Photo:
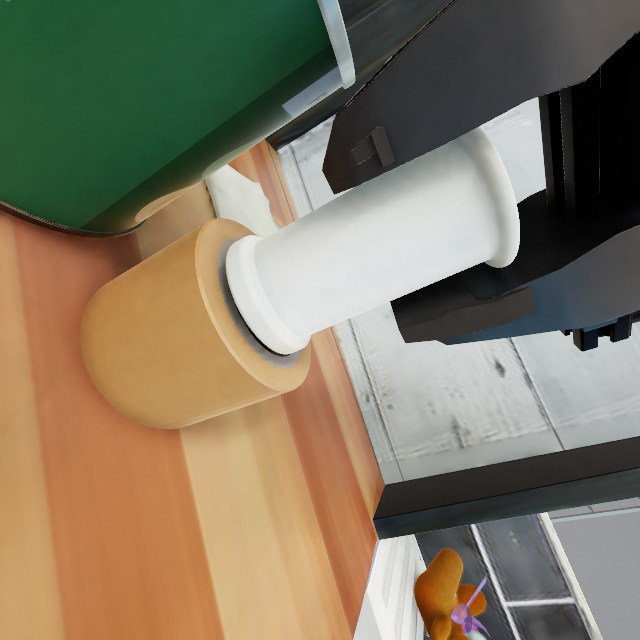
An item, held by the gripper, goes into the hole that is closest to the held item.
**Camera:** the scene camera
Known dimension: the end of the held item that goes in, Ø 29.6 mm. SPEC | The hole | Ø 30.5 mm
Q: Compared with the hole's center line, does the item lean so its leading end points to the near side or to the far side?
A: Near side
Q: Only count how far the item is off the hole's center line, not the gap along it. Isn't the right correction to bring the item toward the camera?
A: No
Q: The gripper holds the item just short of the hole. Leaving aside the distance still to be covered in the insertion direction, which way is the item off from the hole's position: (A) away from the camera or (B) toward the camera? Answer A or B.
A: B
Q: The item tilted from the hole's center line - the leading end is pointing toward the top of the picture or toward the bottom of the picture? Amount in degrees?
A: Down, 0.9°
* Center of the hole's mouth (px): (267, 302)
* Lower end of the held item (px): (265, 299)
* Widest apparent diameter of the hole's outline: 117 px
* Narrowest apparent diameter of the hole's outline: 52 px
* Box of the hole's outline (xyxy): [227, 249, 297, 356]
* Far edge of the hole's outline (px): (286, 292)
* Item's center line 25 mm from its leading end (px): (358, 253)
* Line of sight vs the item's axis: 66.0°
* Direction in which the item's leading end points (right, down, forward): [-0.88, 0.38, 0.28]
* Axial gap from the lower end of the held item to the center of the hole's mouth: 2.4 mm
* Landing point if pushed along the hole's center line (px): (257, 302)
